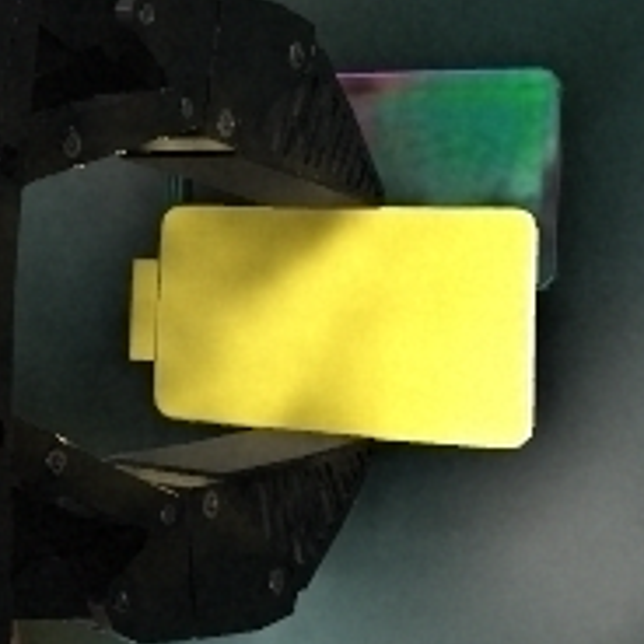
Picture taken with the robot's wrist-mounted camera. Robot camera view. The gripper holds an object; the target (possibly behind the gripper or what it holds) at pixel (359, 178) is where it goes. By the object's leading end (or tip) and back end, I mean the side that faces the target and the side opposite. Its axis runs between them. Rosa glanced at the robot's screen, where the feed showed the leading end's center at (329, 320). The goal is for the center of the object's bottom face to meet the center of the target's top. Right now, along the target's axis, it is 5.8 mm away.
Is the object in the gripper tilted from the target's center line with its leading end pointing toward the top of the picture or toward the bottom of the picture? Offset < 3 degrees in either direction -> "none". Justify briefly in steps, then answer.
Leading end at (329, 320)
10 mm back along its center line: (310, 319)
If it were straight, that would be at (310, 320)
The difference has a component of 1.2 px toward the top of the picture
At about 4.67 px/mm, that's 1.2 / 4.67 = 0.3 mm
Its back end leans asin(0.3 / 10) = 2° that way, so its leading end points toward the bottom of the picture
Final answer: none
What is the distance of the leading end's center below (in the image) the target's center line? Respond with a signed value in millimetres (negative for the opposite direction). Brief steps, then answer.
Leading end at (329, 320), target at (359, 178)
Gap along the axis ≈ 5.8 mm
Pushed straight on, it lands at (340, 320)
Its miss has a component of 143.4 px toward the bottom of the picture
Scale that way ≈ 4.37 px/mm
Offset = 143.4 / 4.37 = 32.8 mm
Final answer: 32.8
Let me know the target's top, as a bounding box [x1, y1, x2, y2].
[184, 65, 562, 292]
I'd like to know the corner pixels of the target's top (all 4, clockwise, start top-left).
(197, 80), (562, 65), (556, 292), (184, 283)
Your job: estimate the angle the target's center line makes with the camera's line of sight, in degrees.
24 degrees
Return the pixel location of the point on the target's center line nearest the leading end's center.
(349, 174)
